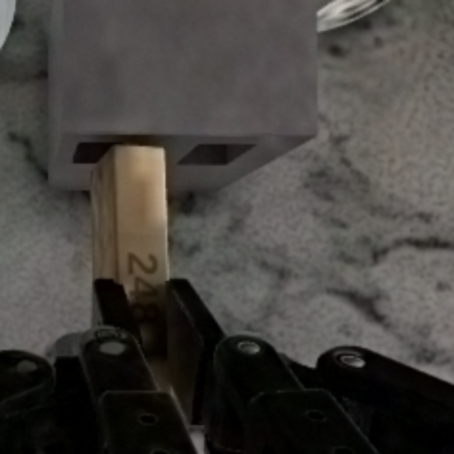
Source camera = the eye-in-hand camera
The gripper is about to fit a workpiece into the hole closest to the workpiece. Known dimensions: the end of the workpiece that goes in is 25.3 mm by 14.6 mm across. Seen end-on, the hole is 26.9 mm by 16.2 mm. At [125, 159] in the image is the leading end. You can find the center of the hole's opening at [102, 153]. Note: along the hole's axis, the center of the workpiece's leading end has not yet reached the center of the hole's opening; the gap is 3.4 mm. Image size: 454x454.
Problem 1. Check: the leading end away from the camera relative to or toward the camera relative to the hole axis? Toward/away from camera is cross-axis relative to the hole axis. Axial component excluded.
toward
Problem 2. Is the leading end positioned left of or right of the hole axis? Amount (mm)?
7 mm right
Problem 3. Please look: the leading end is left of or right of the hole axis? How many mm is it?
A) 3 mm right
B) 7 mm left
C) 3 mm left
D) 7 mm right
D
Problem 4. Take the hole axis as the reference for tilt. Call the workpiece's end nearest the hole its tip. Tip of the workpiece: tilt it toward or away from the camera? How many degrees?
Toward, 5°
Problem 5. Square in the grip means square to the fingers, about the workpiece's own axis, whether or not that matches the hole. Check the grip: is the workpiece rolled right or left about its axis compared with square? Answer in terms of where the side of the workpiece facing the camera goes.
right
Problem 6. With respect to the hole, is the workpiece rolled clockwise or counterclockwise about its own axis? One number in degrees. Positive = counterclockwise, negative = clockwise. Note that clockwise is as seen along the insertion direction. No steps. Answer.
-8
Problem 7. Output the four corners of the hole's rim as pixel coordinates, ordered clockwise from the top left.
[78, 141], [138, 142], [122, 163], [70, 163]
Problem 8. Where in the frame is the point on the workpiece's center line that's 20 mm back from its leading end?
[126, 229]
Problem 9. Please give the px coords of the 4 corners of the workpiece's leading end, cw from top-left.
[112, 143], [165, 146], [135, 172], [89, 170]
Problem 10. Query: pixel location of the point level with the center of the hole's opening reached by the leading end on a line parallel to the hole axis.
[125, 147]
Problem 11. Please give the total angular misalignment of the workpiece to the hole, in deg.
5
